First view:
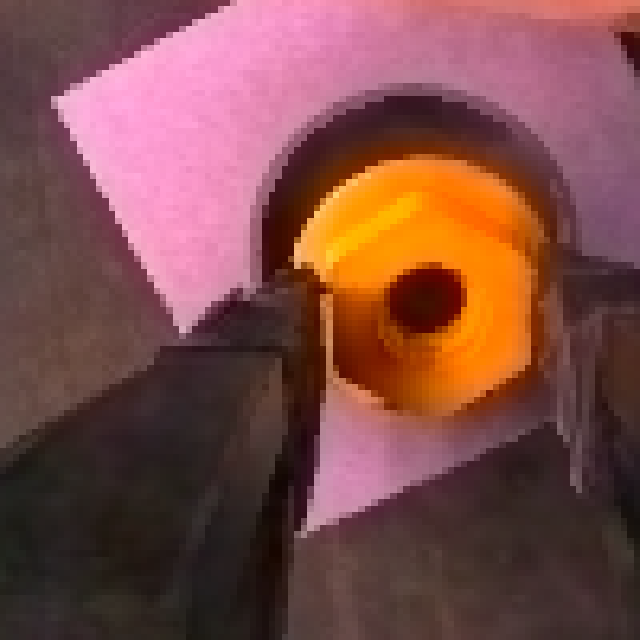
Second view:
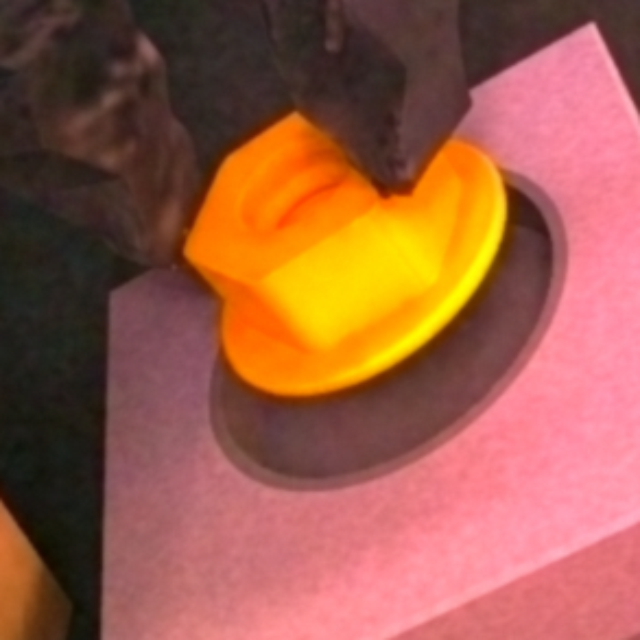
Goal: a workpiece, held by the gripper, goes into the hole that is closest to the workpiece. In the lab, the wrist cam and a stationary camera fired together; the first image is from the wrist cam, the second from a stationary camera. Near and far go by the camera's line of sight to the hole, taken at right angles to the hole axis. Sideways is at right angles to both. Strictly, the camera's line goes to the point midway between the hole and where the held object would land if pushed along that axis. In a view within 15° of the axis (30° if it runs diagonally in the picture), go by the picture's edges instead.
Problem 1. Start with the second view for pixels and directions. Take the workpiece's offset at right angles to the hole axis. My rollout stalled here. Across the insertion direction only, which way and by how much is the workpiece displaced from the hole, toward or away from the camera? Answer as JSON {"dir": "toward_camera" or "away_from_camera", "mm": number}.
{"dir": "away_from_camera", "mm": 3.7}

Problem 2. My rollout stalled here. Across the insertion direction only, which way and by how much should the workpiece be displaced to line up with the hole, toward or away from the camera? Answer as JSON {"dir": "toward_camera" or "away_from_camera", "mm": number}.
{"dir": "toward_camera", "mm": 3.7}

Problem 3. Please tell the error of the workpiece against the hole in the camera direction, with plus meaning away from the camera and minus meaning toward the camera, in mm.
+3.7 mm

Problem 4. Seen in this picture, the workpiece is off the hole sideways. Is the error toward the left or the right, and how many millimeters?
Toward the right, 2.0 mm

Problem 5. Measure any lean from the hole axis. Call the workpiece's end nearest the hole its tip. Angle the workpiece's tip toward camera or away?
away
